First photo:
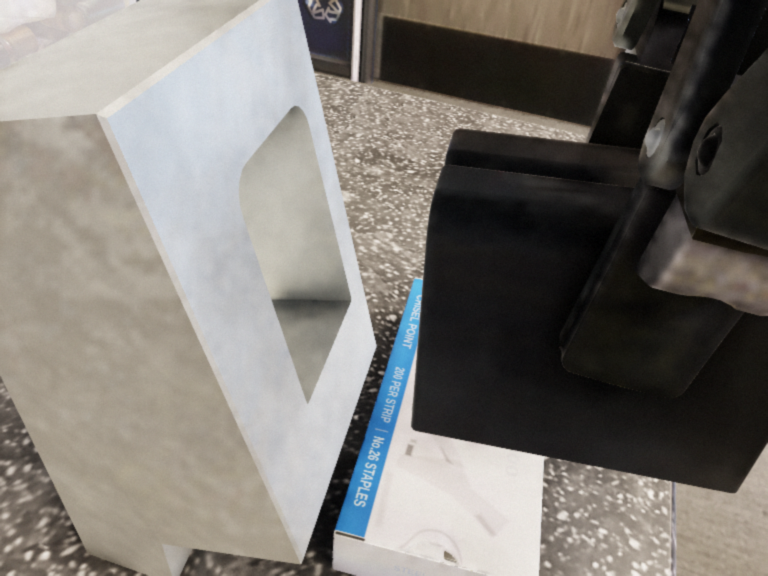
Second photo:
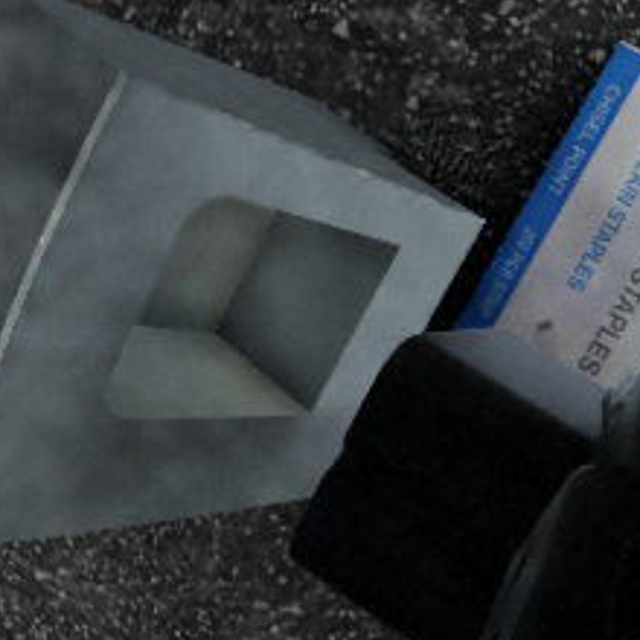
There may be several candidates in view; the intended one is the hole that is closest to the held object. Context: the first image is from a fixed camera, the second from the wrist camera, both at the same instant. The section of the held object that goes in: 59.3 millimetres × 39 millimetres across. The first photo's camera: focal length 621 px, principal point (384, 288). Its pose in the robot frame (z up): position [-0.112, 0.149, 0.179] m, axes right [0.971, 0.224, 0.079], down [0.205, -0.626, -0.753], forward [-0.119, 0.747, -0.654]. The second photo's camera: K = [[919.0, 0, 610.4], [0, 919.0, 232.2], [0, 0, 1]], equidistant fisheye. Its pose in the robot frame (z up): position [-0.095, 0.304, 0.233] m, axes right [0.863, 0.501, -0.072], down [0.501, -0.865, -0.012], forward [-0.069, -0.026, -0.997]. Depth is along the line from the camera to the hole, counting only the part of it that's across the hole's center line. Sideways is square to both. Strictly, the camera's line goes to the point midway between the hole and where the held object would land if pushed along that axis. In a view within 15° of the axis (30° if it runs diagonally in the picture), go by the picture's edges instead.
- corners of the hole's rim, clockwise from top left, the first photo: (301, 95), (352, 300), (307, 405), (229, 179)
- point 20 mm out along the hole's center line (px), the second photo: (344, 387)
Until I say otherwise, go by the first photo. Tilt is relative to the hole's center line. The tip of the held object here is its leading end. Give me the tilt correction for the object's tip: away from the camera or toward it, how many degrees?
Away from the camera, 6°
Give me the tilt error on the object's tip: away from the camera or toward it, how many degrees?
Toward the camera, 6°
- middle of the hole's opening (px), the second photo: (263, 322)
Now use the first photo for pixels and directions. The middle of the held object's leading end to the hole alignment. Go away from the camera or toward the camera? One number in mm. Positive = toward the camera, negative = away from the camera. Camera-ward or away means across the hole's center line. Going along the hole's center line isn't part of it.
1.9
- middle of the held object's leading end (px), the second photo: (399, 427)
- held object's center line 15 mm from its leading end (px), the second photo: (476, 477)
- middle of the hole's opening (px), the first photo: (304, 253)
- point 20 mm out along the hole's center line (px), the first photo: (387, 253)
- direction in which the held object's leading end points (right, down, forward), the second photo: [-0.86, -0.50, 0.14]
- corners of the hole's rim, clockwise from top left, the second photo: (199, 186), (402, 245), (310, 414), (90, 420)
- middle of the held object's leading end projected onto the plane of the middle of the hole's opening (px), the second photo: (277, 332)
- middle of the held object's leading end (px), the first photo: (430, 277)
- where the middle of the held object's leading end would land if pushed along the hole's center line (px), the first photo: (308, 276)
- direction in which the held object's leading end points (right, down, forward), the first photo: [-0.98, -0.15, 0.16]
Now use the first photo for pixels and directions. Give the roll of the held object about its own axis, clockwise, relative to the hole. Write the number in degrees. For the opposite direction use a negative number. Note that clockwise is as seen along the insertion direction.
2
